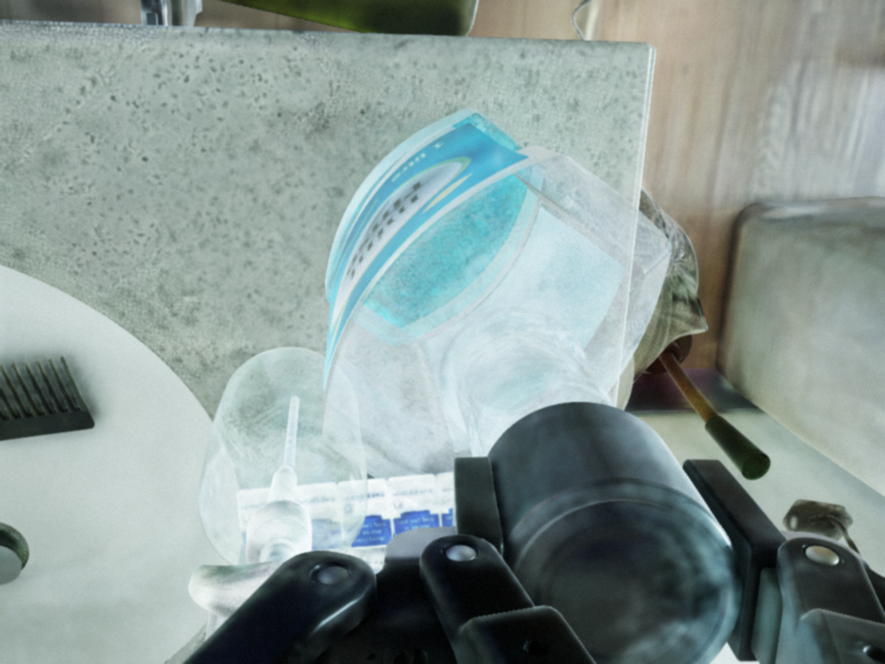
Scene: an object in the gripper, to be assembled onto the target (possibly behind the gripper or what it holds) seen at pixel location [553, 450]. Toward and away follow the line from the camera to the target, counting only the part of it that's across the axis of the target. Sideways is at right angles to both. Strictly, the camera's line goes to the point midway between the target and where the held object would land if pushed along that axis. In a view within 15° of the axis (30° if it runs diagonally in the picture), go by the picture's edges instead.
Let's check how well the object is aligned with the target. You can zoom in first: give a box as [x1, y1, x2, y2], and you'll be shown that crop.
[390, 280, 770, 660]
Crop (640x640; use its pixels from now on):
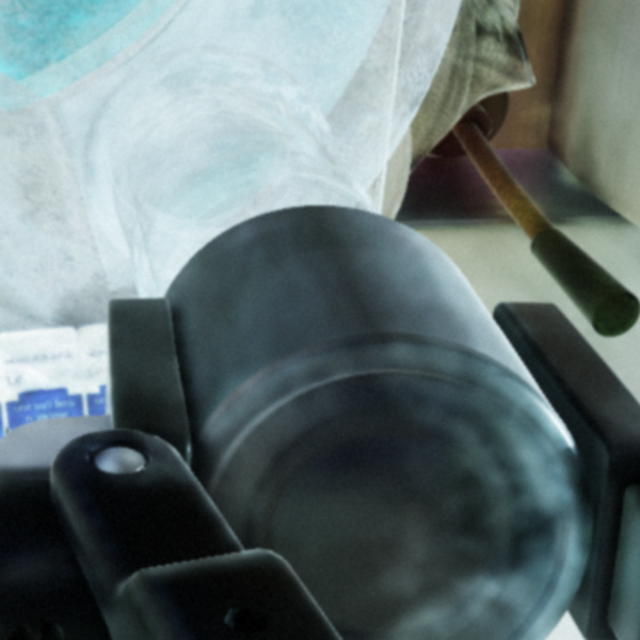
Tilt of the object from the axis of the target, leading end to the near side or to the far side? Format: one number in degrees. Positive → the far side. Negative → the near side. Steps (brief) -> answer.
If it were straight, the object would be seen about 35° from end-on
It's seen about 25° from end-on
Its tail end leans 35 - 25 = 10° to the near side, so its leading end points to the far side
Answer: 10
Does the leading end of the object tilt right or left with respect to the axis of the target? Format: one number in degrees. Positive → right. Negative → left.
3
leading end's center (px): (317, 361)
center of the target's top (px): (275, 287)
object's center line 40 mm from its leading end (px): (384, 526)
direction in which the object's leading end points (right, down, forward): [0.00, -0.21, 0.98]
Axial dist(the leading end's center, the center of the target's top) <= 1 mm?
no
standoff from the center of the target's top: 20.0 mm
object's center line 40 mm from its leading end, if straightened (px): (433, 573)
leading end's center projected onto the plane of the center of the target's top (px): (275, 286)
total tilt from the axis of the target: 11°
